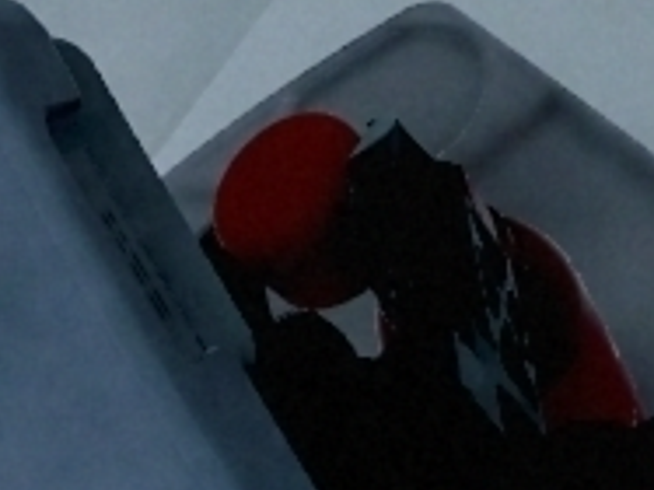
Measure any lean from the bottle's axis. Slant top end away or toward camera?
away
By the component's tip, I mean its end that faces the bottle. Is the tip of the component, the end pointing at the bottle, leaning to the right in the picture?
Yes
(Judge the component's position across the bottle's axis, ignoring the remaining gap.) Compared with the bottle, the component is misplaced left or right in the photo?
Left
